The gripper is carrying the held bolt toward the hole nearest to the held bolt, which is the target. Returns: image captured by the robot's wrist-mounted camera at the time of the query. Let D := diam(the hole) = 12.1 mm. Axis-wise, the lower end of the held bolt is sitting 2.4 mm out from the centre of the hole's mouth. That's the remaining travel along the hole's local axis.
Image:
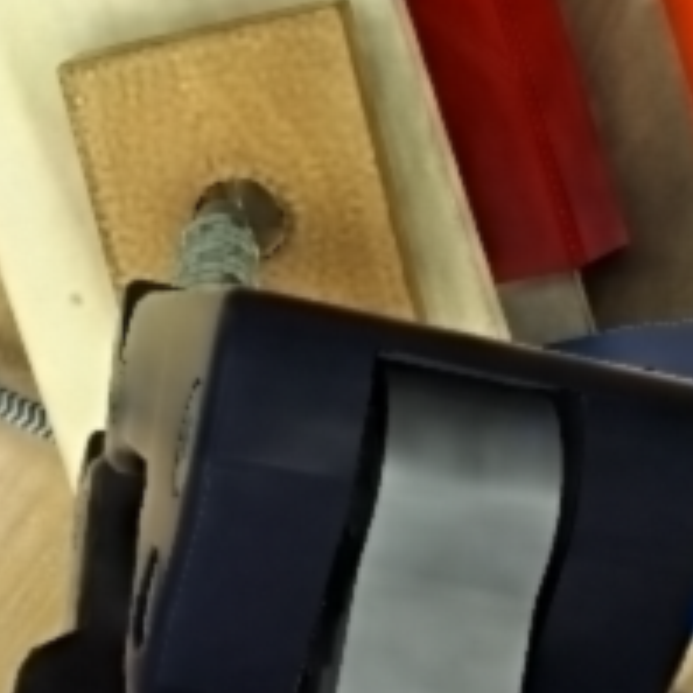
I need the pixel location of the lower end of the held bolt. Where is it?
(221, 221)
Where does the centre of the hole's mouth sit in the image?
(239, 222)
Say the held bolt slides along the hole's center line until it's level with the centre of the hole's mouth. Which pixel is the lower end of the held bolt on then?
(225, 216)
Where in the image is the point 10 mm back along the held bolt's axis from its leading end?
(217, 259)
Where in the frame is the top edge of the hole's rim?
(239, 179)
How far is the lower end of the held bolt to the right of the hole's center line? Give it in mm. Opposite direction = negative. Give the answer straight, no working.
-2
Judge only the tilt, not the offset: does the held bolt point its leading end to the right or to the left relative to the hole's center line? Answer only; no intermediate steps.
left
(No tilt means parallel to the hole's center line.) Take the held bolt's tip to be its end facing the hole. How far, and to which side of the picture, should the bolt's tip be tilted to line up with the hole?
9° to the right
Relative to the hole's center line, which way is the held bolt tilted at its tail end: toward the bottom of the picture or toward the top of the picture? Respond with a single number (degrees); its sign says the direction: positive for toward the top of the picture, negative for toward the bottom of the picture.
-13
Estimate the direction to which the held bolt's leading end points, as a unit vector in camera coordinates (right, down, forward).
[0.13, -0.39, 0.91]
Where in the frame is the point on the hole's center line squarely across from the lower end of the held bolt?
(235, 227)
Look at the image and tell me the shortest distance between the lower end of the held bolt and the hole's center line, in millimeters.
2 mm
